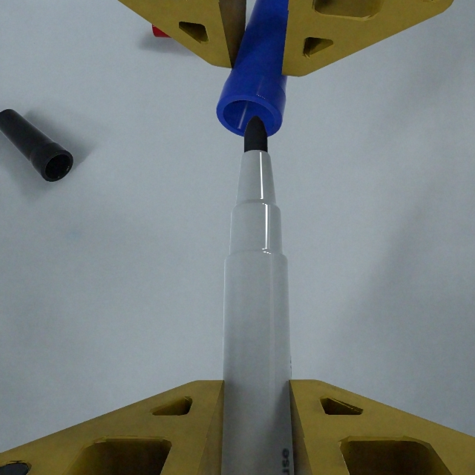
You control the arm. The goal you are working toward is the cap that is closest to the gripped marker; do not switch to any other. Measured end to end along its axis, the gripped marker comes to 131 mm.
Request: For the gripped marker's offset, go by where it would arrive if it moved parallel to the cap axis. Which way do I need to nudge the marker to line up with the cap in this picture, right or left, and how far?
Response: Left, 1.3 mm
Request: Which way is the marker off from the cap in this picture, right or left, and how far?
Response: Right, 1.3 mm
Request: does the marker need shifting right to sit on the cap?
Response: no
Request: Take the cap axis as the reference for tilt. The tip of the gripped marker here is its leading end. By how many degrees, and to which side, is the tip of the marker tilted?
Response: 12° to the left
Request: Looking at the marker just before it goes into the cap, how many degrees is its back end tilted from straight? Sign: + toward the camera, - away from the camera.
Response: -6°
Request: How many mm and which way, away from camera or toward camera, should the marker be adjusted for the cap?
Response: 4.6 mm away from the camera.
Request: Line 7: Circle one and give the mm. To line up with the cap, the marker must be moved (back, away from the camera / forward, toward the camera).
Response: Back, away from the camera, 4.6 mm
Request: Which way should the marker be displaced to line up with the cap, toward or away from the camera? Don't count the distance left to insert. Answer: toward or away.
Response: away
